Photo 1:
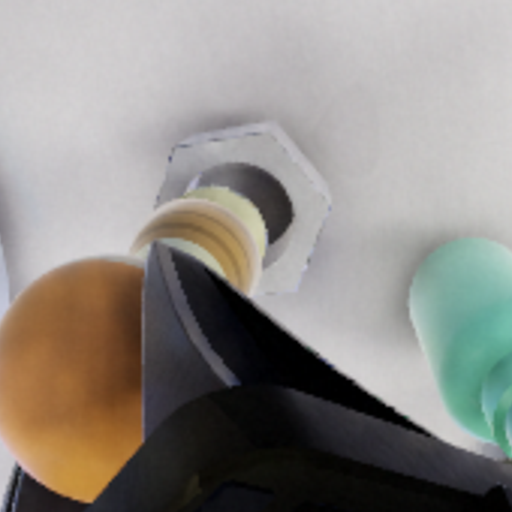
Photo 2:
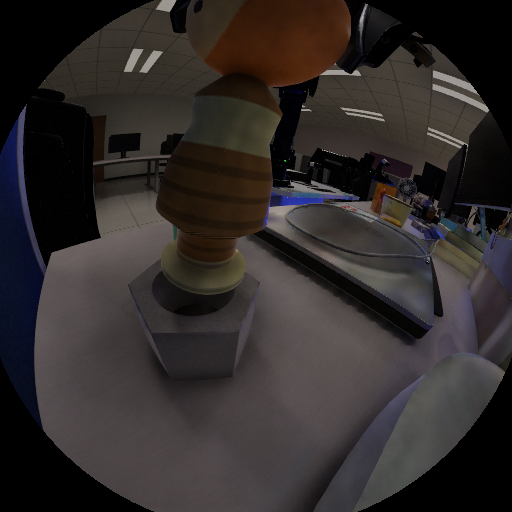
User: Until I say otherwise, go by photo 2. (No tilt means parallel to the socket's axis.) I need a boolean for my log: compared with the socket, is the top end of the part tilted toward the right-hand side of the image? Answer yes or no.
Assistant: yes
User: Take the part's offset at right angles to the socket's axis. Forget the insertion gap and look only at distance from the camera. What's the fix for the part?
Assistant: Move it away from the camera.
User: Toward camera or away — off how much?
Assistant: 3.9 mm toward the camera.
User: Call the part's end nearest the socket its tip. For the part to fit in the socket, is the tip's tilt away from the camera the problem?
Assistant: Yes
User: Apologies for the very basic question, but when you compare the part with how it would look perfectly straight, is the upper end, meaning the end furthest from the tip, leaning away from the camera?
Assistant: No
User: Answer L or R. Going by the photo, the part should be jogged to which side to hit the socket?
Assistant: L
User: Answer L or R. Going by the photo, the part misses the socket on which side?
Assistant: R
